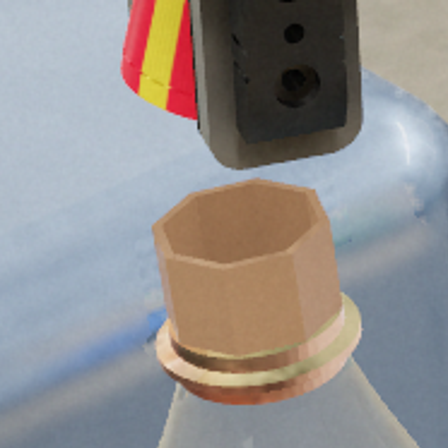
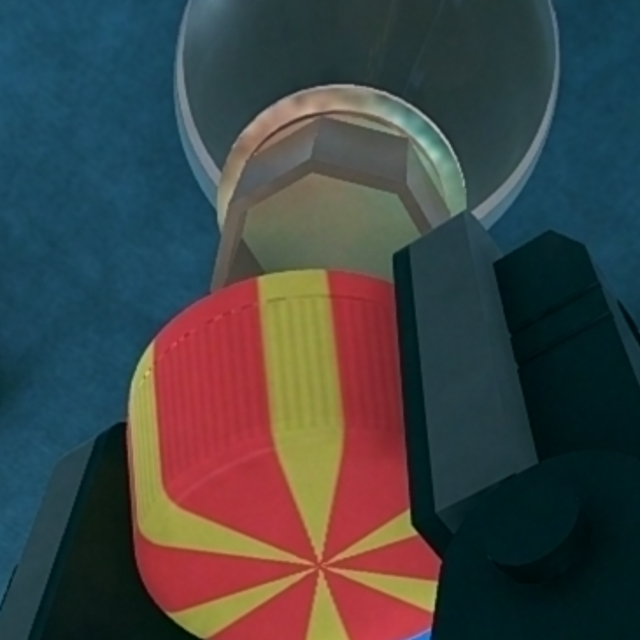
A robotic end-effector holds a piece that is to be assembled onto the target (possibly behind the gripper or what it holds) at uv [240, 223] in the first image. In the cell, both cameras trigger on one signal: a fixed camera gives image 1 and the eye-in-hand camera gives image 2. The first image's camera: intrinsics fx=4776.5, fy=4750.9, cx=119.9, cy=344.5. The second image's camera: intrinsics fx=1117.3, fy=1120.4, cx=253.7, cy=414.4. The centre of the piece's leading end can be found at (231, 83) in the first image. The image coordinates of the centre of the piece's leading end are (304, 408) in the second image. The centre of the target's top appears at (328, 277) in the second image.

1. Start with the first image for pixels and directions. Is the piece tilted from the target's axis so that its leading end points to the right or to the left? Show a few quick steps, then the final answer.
Leading end at (231, 83)
10 mm back along its center line: (240, 18)
If it were straight, that would be at (221, 21)
The difference has a component of 19.0 px to the right
At about 7.12 px/mm, that's 19.0 / 7.12 = 2.7 mm
Its back end leans asin(2.7 / 10) = 16° that way, so its leading end points to the left
Answer: left

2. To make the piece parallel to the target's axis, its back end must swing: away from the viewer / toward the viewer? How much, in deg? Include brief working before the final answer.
If it were straight, the piece would be seen about 63° from end-on
It's seen about 67° from end-on
Its back end leans 67 - 63 = 4° away from the viewer, so its leading end points toward the viewer
Answer: 4° toward

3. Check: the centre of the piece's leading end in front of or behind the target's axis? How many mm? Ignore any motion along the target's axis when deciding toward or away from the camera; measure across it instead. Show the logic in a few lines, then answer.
The first image: leading end at (231, 83), target at (240, 223)
The second image: leading end at (304, 408), target at (328, 277)
Let g be the gap along the axis, d the offset away from the first image's camera, and s the offset to the right in the first image
s ≈ 2.0 mm
In the first image it looks 19.8 mm out along the axis: 0.87 g + 0.49 d = 19.8
In the second image it looks -0.1 mm across the axis (right is positive): 0.84 d + 0.54 s = -0.1
Solving: g = 23.5 mm, d = -1.4 mm
Answer: 1.4 mm in front

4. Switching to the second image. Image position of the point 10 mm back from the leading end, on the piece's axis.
(312, 490)

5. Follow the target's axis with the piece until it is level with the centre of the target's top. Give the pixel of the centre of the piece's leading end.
(324, 296)

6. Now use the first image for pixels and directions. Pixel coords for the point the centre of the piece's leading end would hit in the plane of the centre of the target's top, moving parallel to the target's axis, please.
(254, 225)

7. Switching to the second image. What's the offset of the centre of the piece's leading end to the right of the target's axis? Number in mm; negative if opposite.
-0.1

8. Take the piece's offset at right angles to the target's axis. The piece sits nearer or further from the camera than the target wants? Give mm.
Further, 2.4 mm.

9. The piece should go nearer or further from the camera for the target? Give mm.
Nearer, 2.4 mm.
